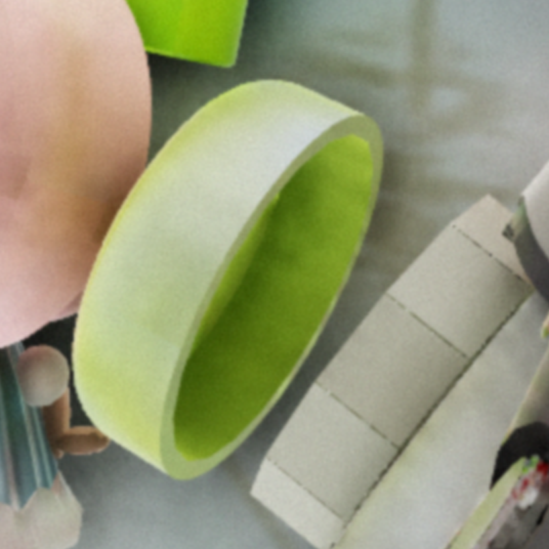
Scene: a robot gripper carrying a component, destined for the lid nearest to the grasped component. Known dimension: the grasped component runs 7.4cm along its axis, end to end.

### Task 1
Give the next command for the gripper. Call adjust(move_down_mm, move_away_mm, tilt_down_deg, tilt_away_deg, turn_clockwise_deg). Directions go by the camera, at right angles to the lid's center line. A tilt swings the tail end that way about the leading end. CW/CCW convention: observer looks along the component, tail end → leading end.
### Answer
adjust(0.6, 10.7, -10, -6, 0)
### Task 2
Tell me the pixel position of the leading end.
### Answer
(375, 346)
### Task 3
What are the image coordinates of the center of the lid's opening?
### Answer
(278, 300)
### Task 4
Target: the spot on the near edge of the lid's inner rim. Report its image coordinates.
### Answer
(225, 272)
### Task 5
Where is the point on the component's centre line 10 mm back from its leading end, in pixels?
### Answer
(455, 410)
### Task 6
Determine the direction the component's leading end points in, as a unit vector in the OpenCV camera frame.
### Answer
[-0.78, -0.62, 0.08]
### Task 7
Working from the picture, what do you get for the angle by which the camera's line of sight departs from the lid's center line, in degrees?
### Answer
73
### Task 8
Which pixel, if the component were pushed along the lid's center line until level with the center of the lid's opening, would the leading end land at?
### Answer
(253, 280)
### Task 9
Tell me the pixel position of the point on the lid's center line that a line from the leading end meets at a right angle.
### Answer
(392, 362)
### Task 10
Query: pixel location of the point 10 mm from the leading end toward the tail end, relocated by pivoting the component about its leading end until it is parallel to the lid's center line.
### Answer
(464, 394)
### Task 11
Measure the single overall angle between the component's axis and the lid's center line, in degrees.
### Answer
12
